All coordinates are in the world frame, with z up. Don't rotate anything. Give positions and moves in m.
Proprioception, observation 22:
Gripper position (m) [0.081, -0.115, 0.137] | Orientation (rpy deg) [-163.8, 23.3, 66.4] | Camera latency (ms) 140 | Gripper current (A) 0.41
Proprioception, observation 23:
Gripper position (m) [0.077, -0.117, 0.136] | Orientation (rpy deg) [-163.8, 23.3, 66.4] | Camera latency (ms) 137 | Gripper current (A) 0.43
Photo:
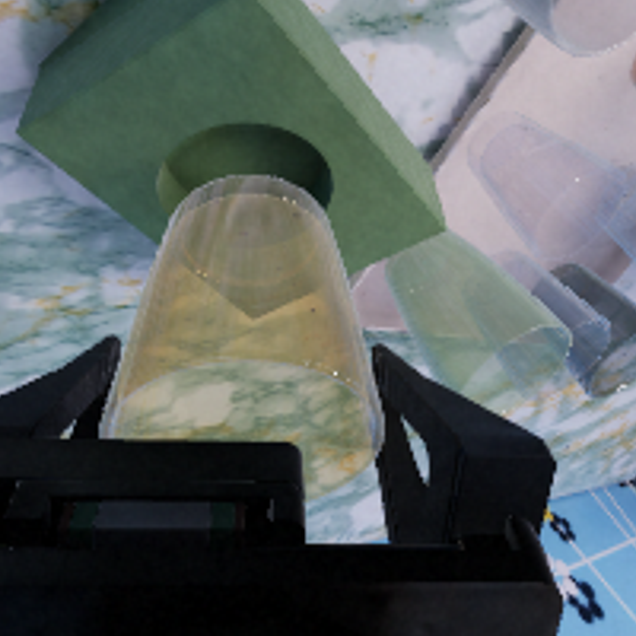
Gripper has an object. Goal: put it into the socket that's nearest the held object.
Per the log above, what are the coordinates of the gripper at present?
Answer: [0.077, -0.117, 0.136]

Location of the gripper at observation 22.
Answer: [0.081, -0.115, 0.137]
